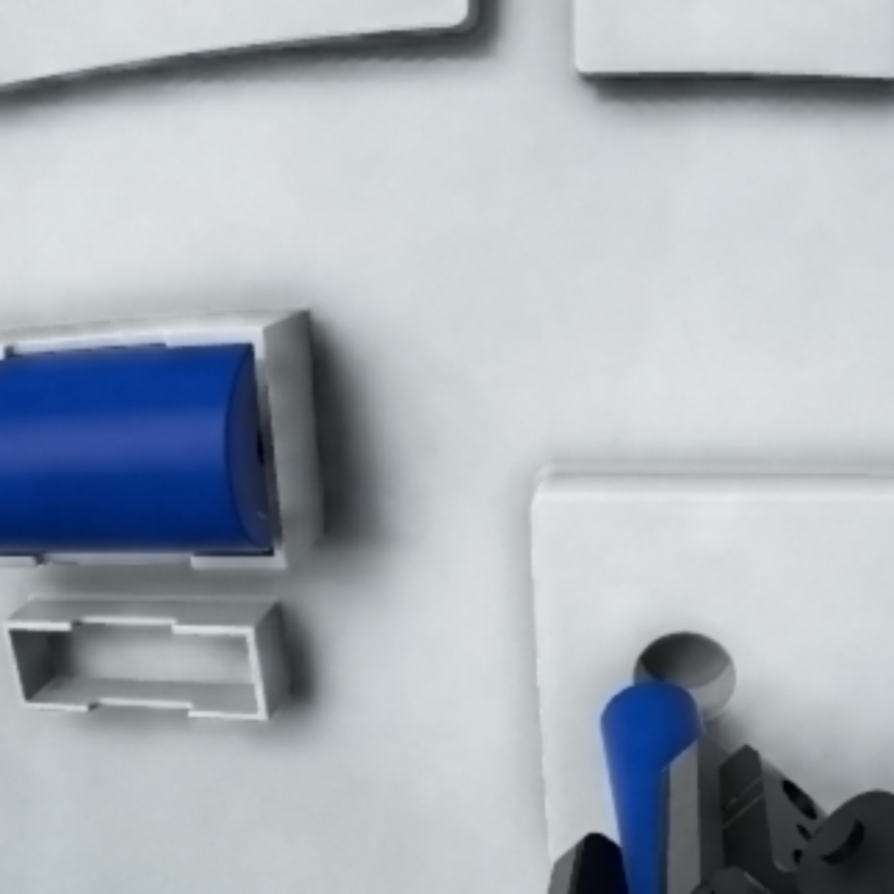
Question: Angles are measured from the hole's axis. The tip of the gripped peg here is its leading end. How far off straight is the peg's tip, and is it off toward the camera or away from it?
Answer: 9°, toward the camera
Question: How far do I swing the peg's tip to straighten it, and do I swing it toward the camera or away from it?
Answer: 9°, away from the camera
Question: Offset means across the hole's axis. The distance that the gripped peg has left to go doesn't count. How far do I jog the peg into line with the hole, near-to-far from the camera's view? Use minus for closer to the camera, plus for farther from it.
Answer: -4.9 mm
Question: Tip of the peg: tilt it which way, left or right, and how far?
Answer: 10° to the right
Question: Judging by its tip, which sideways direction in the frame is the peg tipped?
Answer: Left
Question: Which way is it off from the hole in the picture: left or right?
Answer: Left
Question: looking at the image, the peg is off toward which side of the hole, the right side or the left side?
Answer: the left side
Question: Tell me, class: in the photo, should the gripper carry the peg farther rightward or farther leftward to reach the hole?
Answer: It should carry it farther rightward.
